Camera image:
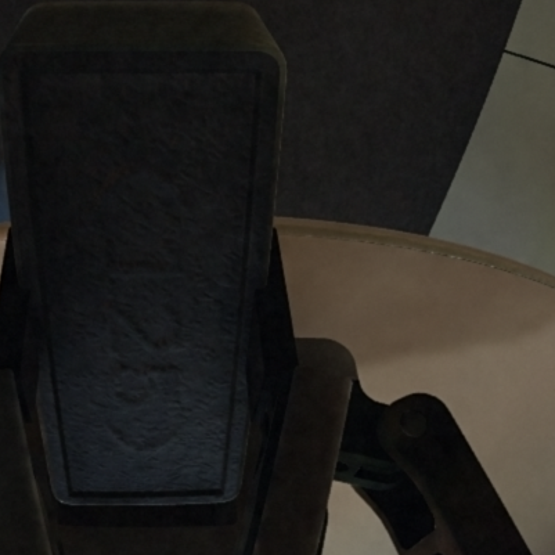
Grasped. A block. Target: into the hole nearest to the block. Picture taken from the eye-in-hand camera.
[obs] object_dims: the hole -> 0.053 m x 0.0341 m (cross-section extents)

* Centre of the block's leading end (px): (145, 463)
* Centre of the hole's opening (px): (144, 473)
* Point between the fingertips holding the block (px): (142, 248)
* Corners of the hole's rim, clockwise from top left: (57, 420), (227, 423), (238, 524), (52, 524)
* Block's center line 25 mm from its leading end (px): (144, 407)
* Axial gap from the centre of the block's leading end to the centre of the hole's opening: 8.2 mm
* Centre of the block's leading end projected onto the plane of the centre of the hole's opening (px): (143, 473)
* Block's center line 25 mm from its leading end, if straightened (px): (153, 429)
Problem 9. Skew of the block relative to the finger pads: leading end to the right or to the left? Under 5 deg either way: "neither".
neither
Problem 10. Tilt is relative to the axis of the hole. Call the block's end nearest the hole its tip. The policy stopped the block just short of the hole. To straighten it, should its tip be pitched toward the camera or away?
Its tip should be pitched away from the camera.
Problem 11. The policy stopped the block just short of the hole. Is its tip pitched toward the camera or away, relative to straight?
Its tip is pitched toward the camera.
